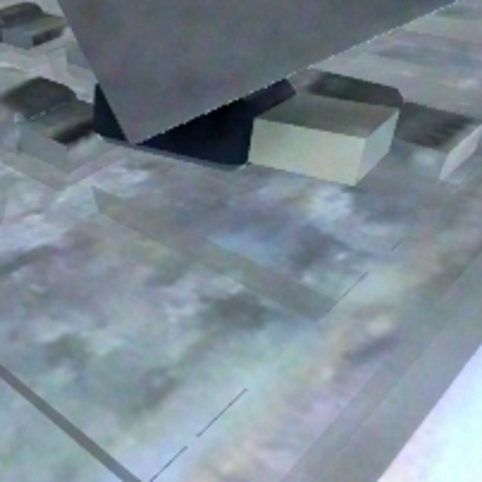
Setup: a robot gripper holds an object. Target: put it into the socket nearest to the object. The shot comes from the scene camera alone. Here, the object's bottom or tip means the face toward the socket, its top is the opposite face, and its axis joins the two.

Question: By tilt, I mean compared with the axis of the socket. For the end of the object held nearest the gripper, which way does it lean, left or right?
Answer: right
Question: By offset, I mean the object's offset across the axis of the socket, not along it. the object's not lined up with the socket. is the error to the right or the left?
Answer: to the left
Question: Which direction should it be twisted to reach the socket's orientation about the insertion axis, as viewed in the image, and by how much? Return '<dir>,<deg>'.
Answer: clockwise,9.4
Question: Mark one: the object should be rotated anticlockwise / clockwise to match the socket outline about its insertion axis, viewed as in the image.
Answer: clockwise
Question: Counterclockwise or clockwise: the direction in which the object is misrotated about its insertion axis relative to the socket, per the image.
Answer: counterclockwise
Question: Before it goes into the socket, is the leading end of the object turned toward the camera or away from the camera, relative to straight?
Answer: toward
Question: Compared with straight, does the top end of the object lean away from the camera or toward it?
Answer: away
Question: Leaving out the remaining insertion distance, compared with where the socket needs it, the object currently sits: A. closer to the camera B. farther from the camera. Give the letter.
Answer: A
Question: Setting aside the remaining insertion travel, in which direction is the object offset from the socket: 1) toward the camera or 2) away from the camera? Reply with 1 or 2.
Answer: 1
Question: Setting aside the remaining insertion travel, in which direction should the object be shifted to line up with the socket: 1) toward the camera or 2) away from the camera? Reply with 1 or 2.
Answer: 2
